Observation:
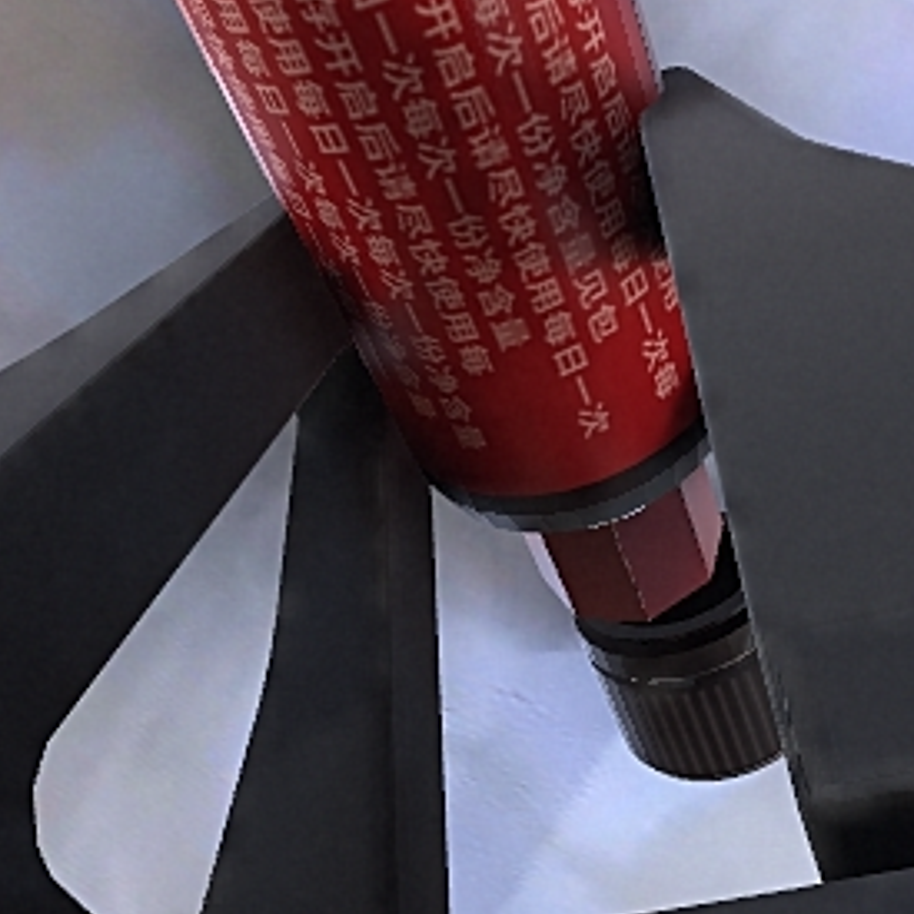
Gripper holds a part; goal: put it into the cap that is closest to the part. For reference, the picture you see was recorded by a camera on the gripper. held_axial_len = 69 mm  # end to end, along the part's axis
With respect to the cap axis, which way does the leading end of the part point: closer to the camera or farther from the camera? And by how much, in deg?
farther, 14°

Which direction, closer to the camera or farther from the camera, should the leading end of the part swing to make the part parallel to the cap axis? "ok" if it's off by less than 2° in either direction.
closer

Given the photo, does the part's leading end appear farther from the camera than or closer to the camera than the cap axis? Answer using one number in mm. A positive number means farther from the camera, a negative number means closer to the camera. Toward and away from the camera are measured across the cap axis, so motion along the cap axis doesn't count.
-6.5

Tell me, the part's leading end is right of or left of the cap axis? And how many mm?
left, 2.7 mm
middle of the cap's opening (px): (674, 572)
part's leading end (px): (632, 550)
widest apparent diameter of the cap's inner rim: 172 px
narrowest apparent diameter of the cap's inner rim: 95 px
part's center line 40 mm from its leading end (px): (473, 142)
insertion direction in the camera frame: [0.33, 0.84, 0.42]
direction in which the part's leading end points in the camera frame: [0.30, 0.72, 0.63]
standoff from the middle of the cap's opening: 7.7 mm
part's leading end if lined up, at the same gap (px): (648, 501)
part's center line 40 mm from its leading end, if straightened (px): (457, 91)
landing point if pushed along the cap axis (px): (660, 623)
